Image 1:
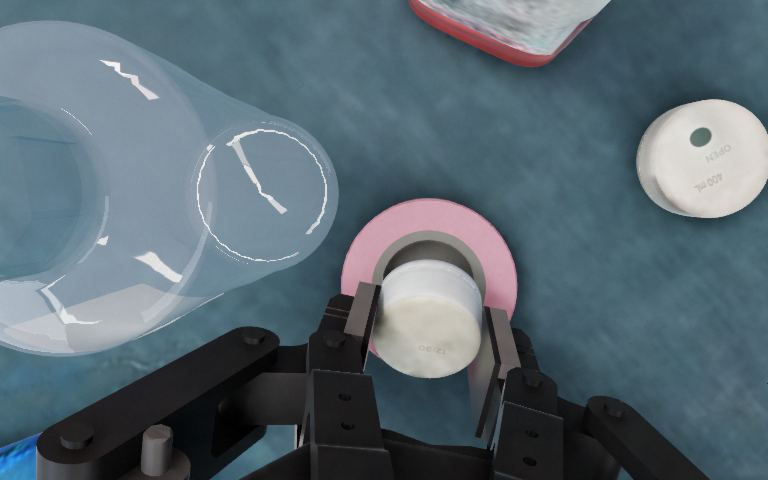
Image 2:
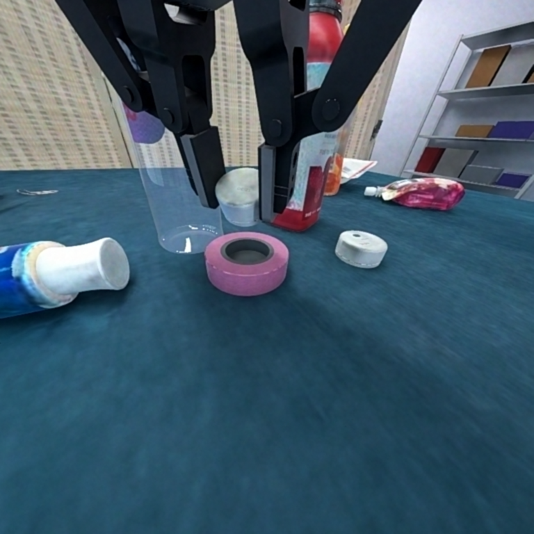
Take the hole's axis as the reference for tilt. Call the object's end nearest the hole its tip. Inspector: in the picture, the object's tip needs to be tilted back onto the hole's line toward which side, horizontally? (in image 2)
Left
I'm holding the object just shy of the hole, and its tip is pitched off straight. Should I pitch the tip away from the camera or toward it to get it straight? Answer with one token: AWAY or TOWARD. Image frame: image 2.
TOWARD
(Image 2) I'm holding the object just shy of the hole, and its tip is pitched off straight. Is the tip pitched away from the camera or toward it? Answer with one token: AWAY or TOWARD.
AWAY
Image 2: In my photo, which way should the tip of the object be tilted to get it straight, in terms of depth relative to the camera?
Toward the camera
